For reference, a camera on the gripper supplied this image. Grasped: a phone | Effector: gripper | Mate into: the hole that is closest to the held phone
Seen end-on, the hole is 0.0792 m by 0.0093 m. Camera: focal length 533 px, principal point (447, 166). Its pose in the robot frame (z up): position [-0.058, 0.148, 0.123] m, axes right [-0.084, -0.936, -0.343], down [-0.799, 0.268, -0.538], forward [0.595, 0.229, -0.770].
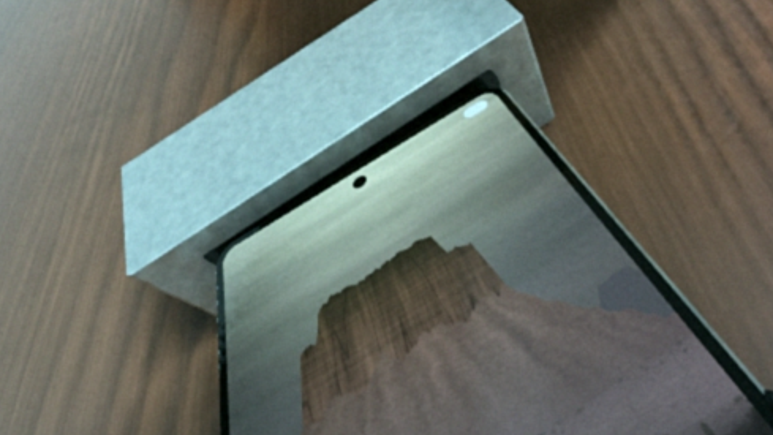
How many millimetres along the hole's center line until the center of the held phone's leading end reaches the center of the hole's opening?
6.7 mm

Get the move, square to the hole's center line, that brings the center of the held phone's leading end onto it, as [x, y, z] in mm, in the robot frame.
[-0.7, 1.8, -4.6]

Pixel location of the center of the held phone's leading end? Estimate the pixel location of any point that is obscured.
(363, 175)

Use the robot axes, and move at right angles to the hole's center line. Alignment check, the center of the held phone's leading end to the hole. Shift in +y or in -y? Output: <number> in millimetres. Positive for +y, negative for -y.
1.8

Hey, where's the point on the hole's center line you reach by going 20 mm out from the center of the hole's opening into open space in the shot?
(384, 229)

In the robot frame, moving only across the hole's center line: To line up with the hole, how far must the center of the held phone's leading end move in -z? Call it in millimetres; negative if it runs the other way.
4.6

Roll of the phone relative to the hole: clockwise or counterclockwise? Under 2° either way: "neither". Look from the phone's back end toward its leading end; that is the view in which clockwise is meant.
neither

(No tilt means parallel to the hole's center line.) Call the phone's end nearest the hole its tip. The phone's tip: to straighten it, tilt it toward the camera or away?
Toward, by 7.2°.

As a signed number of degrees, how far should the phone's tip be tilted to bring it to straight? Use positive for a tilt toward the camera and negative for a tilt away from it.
+7.2°

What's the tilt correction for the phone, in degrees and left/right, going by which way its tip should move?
3.9° left

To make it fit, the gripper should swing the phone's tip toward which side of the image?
Left

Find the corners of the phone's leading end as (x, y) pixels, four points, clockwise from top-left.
(222, 245), (488, 82), (500, 107), (245, 263)

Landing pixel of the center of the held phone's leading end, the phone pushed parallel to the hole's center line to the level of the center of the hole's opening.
(354, 157)

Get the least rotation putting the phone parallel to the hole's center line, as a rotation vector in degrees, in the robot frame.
[3, -7, 3]

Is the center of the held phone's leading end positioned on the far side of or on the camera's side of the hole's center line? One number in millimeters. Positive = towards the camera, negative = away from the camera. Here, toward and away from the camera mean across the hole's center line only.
4.9
